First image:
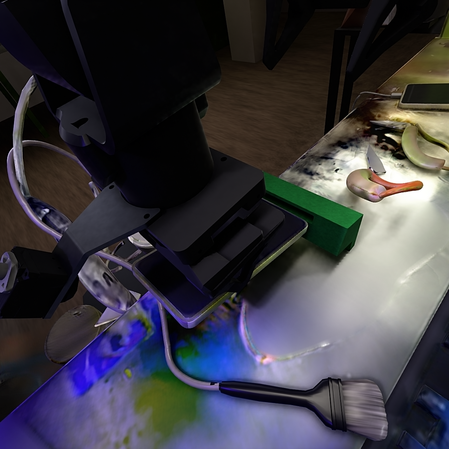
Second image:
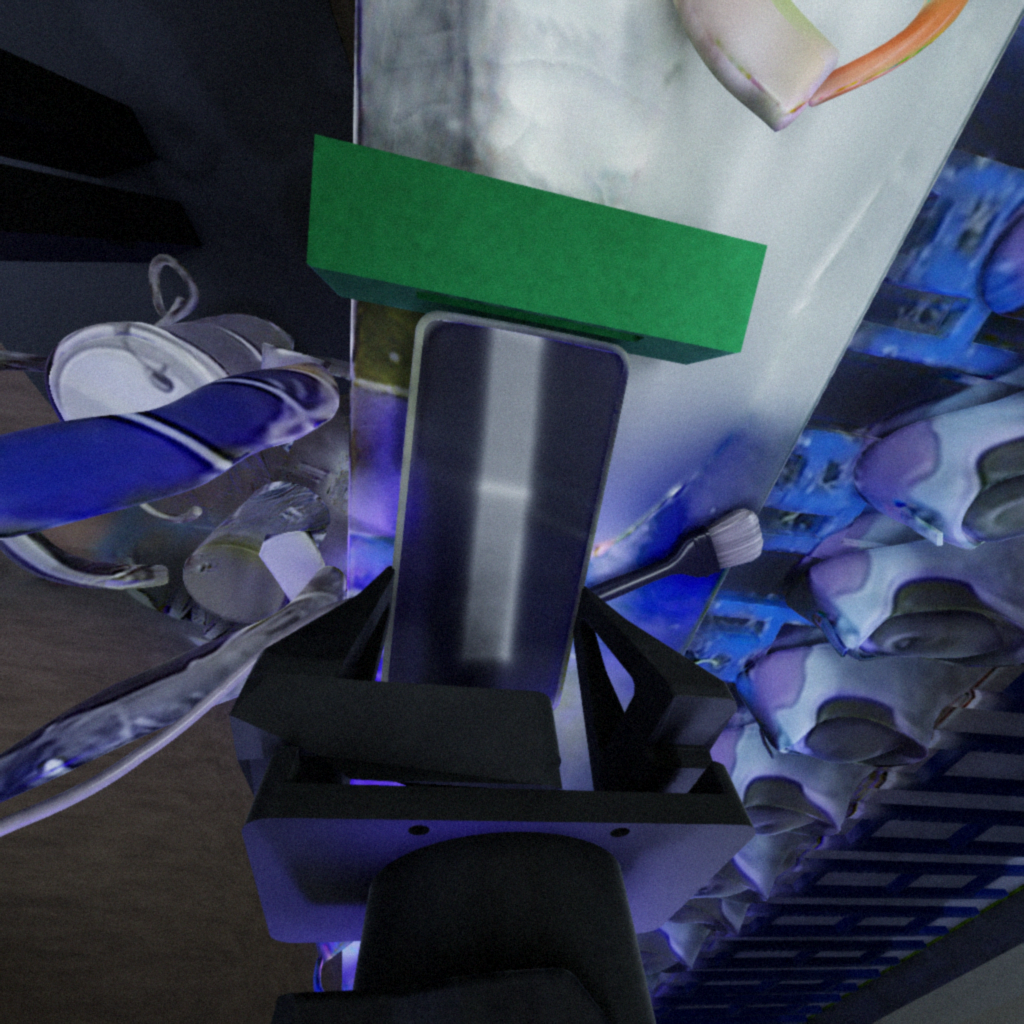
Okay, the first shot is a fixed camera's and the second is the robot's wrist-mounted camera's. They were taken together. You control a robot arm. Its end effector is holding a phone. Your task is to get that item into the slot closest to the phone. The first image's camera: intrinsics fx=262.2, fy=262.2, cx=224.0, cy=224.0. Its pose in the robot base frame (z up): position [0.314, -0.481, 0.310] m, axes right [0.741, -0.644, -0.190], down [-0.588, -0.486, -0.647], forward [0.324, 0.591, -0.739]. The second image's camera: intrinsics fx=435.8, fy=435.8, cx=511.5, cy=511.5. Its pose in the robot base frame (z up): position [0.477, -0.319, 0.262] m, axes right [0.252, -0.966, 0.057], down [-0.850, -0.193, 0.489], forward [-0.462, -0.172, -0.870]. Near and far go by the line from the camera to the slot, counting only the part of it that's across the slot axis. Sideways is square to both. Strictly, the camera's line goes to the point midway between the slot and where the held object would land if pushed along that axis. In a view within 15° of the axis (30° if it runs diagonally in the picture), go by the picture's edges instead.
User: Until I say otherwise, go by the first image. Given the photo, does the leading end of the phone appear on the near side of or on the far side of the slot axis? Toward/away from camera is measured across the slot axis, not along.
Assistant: far side
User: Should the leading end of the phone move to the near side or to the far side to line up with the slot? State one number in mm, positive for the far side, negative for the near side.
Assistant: -5
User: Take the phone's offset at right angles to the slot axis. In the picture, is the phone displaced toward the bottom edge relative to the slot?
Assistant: Yes
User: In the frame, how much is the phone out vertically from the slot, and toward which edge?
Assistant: 4 mm, toward the bottom edge
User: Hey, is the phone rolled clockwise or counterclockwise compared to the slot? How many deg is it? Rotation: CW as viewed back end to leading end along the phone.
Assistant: 1.3 degrees clockwise
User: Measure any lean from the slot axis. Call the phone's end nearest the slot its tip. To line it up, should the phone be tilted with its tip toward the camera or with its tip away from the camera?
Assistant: Tilt it 2.1° with its tip away from the camera.
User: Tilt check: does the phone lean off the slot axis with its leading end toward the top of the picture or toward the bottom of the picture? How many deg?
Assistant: 2.3 degrees up
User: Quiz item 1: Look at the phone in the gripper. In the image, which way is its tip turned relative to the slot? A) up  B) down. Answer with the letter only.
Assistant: A
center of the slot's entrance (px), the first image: (281, 204)
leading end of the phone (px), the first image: (279, 209)
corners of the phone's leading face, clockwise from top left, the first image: (255, 193), (307, 220), (305, 227), (255, 200)
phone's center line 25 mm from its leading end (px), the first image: (265, 219)
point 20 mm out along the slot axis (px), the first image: (269, 211)
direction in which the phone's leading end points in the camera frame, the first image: [0.71, -0.44, 0.54]
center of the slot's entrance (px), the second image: (532, 318)
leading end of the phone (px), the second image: (529, 327)
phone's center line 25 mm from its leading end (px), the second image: (518, 398)
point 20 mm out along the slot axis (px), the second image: (522, 377)
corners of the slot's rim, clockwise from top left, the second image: (414, 290), (645, 337), (634, 342), (417, 298)
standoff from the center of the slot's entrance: 2 mm
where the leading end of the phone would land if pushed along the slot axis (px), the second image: (530, 322)
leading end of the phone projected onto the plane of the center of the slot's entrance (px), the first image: (280, 209)
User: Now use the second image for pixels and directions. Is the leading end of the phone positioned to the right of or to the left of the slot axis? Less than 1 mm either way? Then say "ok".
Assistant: ok
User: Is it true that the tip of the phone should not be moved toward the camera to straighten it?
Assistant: Yes
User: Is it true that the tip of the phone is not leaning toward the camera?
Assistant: No
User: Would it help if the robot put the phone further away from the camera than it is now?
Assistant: No
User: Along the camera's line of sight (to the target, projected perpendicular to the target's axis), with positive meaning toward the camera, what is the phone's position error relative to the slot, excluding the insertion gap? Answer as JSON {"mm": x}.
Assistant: {"mm": -6}
